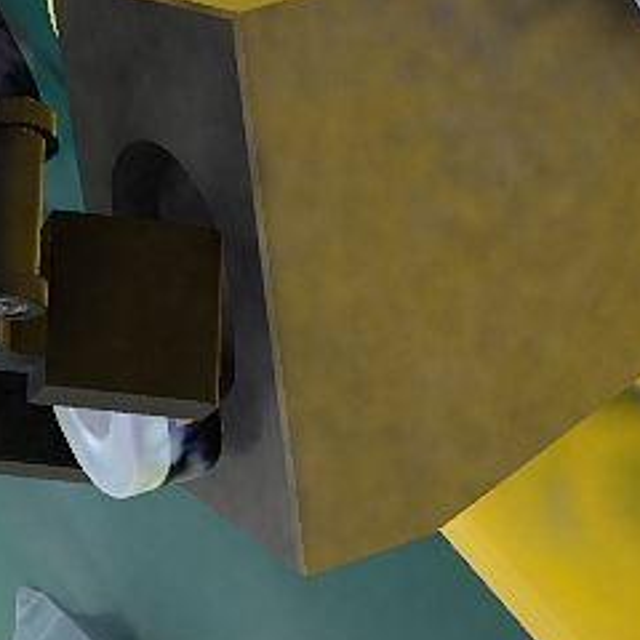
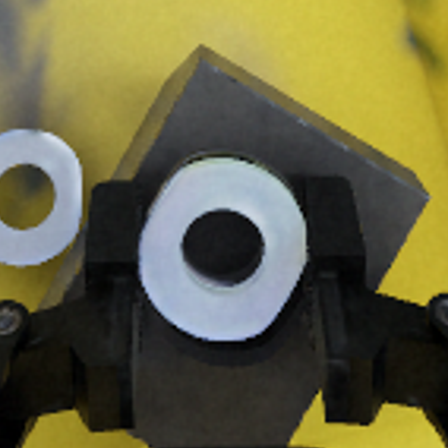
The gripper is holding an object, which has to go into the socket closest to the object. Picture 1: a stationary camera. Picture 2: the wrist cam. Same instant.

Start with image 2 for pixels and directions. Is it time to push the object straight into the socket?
Not yet. Move the object 0.009 m away from the camera. Then slide it straight in.
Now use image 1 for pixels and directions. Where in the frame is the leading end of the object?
(167, 353)
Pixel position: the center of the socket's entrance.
(170, 274)
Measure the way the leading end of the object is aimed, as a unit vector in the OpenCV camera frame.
[0.94, -0.28, 0.19]
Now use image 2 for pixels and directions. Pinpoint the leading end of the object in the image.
(221, 231)
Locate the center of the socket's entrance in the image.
(228, 274)
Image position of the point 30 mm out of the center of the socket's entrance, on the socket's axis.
(233, 354)
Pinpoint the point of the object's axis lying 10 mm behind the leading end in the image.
(223, 253)
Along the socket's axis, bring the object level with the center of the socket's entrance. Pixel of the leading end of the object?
(220, 223)
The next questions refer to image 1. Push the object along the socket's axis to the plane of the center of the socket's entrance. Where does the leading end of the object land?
(201, 342)
